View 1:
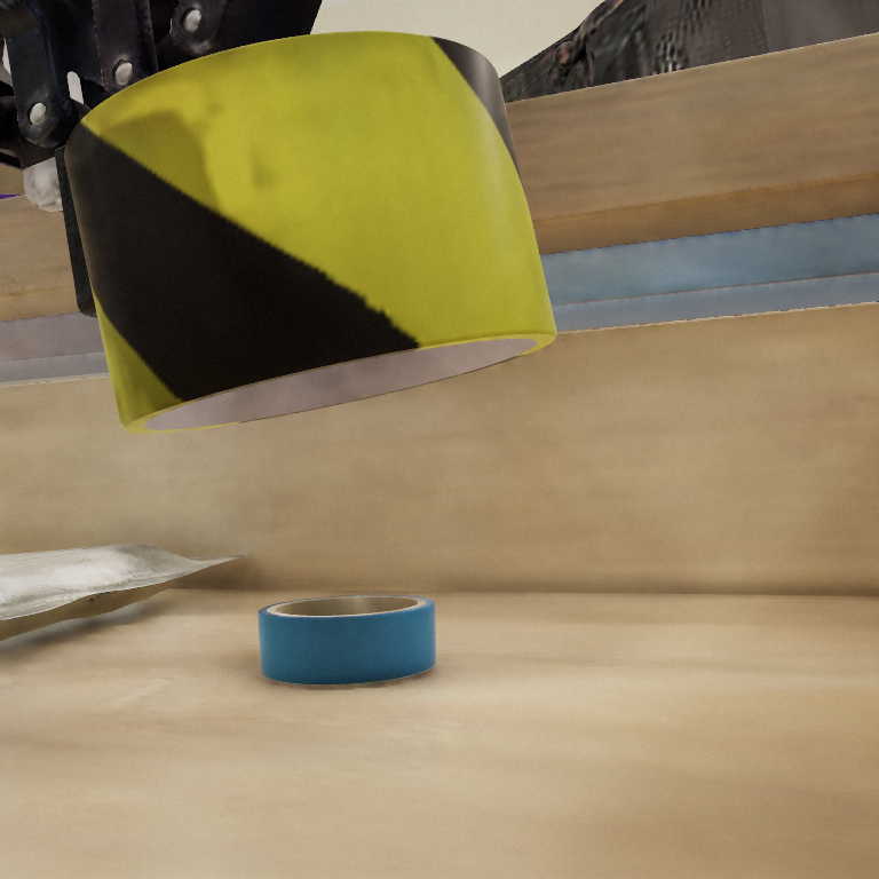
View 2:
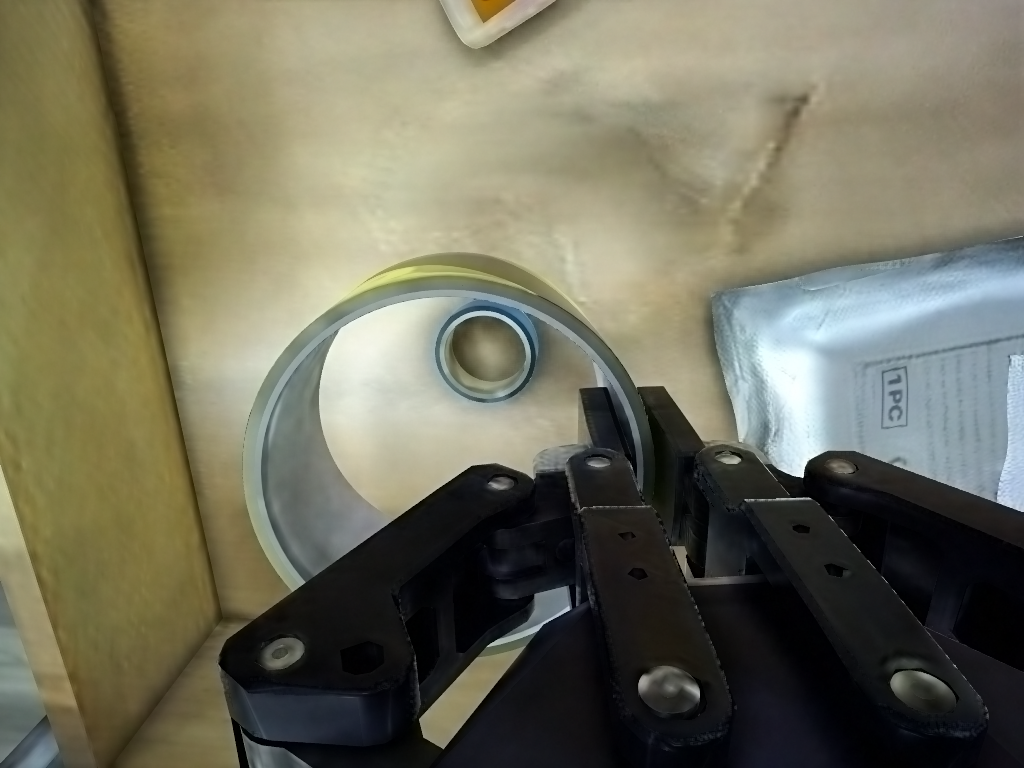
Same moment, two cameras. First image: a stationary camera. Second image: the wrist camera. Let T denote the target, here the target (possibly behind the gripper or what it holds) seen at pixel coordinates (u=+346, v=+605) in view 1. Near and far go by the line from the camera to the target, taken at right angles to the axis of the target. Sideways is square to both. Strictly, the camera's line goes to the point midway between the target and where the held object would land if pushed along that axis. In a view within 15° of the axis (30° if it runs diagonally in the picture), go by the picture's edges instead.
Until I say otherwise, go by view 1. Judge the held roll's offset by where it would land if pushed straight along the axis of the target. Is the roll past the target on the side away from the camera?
Yes
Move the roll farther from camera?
No
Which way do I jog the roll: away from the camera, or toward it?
toward
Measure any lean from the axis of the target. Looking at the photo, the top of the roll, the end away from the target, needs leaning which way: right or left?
right
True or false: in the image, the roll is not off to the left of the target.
True
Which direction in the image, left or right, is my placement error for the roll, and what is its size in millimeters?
Right, 1.1 mm
